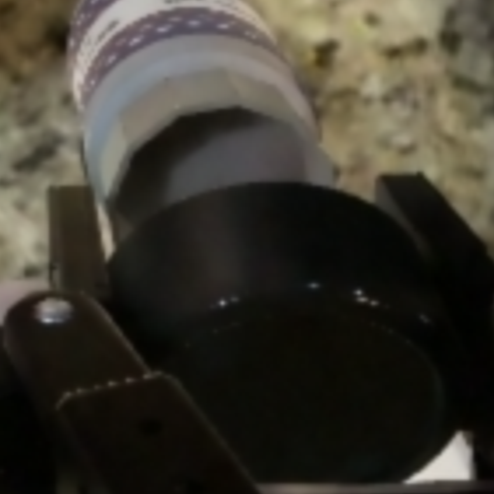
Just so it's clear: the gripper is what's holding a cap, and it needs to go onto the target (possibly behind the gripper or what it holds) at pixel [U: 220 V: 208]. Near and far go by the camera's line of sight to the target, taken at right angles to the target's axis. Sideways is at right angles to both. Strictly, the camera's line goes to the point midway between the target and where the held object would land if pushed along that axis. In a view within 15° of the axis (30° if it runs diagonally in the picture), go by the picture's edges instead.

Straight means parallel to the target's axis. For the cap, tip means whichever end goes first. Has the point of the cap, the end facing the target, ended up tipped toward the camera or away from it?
Toward the camera
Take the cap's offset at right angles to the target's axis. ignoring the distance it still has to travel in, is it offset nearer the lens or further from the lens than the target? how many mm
nearer the lens, 2.7 mm
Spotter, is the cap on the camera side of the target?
Yes
